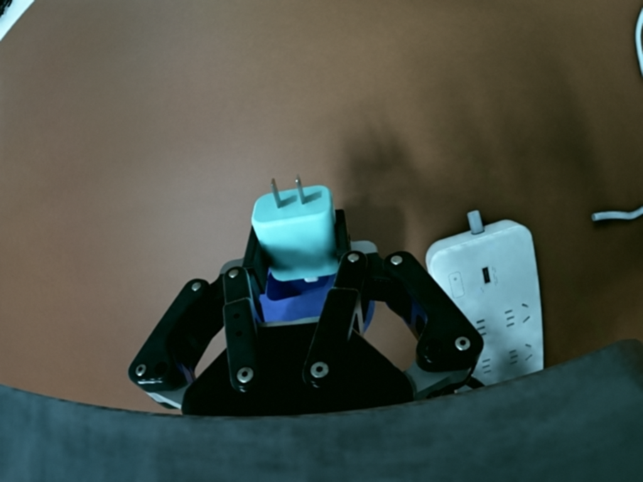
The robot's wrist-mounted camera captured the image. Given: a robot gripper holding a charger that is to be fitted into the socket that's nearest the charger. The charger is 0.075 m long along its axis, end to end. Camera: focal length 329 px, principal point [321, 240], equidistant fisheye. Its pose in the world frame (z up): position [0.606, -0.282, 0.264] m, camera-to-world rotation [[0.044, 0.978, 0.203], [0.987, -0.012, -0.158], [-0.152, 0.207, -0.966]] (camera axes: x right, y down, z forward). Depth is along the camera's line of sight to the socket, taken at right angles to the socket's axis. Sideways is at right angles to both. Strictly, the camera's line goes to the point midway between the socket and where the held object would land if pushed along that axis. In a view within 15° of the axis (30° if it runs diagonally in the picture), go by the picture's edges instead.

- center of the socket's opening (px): [296, 277]
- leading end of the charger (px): [312, 279]
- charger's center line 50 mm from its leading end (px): [295, 217]
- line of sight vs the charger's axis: 42.9 deg
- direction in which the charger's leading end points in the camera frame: [0.16, 0.74, 0.66]
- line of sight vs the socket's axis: 46.3 deg
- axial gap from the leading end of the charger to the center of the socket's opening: 1 mm
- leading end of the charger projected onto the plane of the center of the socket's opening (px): [313, 280]
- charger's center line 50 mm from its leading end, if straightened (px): [278, 223]

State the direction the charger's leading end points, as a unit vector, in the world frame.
[0.86, 0.05, -0.51]

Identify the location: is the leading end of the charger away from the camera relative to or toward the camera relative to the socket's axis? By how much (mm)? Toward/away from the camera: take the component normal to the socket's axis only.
toward, 11 mm

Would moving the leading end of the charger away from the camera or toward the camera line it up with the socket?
away

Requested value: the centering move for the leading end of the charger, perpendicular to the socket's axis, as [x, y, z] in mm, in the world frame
[-0.2, -12.0, -5.5]

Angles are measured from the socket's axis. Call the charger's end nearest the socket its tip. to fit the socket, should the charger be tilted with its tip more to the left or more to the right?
right

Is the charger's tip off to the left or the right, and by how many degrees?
The left, 10.4°

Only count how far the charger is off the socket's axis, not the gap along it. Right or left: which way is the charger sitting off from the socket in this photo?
right
